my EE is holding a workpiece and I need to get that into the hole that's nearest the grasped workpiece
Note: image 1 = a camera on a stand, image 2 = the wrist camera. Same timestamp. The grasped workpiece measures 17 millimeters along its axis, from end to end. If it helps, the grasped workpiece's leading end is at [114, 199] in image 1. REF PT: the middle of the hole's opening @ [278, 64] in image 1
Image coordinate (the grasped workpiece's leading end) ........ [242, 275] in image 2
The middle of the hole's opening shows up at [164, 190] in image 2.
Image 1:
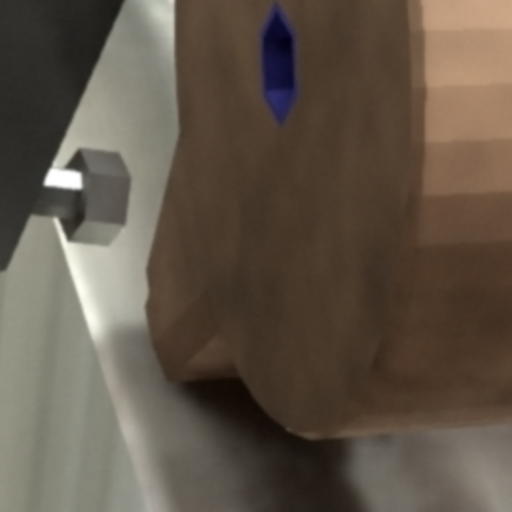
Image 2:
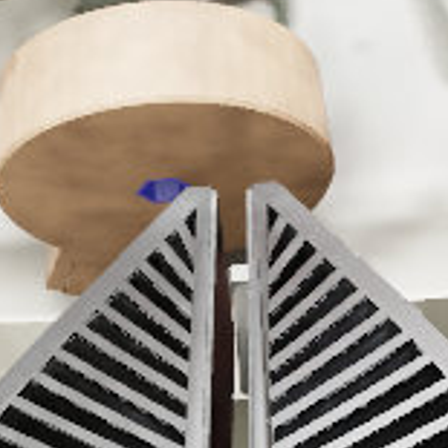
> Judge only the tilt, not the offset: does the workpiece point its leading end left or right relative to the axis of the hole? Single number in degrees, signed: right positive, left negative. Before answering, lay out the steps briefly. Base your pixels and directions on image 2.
Leading end at [242, 275]
10 mm back along its center line: [248, 341]
If it were straight, that would be at [249, 348]
The difference has a component of 1.1 px left
At about 8.44 px/mm, that's 1.1 / 8.44 = 0.1 mm
Its back end leans asin(0.1 / 10) = 1° that way, so its leading end points right
Answer: 1

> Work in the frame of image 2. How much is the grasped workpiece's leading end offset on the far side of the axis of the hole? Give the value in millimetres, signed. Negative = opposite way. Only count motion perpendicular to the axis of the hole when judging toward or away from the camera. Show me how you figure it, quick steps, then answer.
Image 2: leading end at [242, 275], hole at [164, 190]
Image 1: leading end at [114, 199], hole at [278, 64]
Let g be the gap along the axis, d the offset away from image 2's camera, and s the offset to the right in image 2
s ≈ 8.8 mm
In image 2 it looks 11.4 mm out along the axis: 0.88 g + 0.48 d - 0.01 s = 11.4
In image 1 it looks 7.1 mm across the axis (down is positive): 0.83 d + 0.56 s = 7.1
Solving: g = 11.6 mm, d = 2.6 mm
Answer: 2.6

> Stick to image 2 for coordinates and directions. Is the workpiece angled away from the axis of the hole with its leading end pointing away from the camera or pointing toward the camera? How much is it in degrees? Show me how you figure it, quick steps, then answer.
Leading end at [242, 275]
10 mm back along its center line: [248, 341]
If it were straight, that would be at [249, 348]
The difference has a component of 5.6 px toward the camera
At about 2.95 px/mm, that's 5.6 / 2.95 = 1.9 mm
Its back end leans asin(1.9 / 10) = 11° that way, so its leading end points away from the camera
Answer: away, 11 deg
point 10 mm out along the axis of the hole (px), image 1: [111, 70]
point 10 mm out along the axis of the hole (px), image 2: [169, 260]
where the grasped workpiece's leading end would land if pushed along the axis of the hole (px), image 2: [234, 194]
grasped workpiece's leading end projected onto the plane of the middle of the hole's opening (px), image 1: [316, 189]
